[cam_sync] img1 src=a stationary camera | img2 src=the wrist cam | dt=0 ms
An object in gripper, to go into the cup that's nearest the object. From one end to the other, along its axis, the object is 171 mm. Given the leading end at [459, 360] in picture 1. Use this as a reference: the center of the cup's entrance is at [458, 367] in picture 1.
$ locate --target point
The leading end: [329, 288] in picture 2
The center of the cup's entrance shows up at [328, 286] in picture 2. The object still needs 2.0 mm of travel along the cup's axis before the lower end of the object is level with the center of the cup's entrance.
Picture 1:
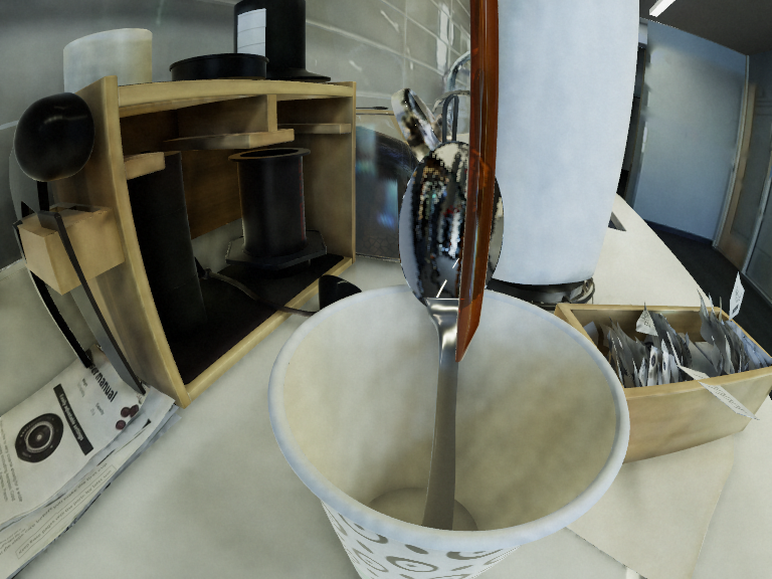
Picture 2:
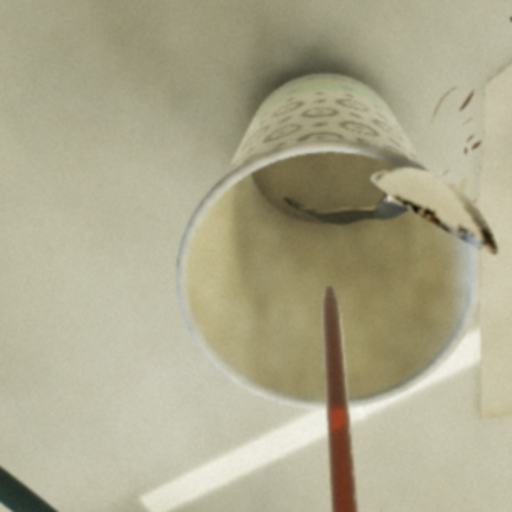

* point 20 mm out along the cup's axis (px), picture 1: [471, 294]
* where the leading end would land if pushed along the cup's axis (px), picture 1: [458, 366]
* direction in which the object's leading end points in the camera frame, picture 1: [0.00, 0.91, 0.42]
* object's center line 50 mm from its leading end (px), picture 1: [478, 135]
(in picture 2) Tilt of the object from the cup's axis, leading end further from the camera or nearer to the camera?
further
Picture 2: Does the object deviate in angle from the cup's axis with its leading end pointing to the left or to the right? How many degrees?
left, 1°
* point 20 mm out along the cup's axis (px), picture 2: [329, 321]
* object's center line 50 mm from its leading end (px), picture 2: [335, 373]
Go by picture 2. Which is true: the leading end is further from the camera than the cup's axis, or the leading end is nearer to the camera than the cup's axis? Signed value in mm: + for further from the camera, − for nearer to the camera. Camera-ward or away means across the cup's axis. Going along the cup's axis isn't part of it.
-0.1
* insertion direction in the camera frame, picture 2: [0.03, -0.46, 0.89]
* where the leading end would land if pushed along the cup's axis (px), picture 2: [329, 285]
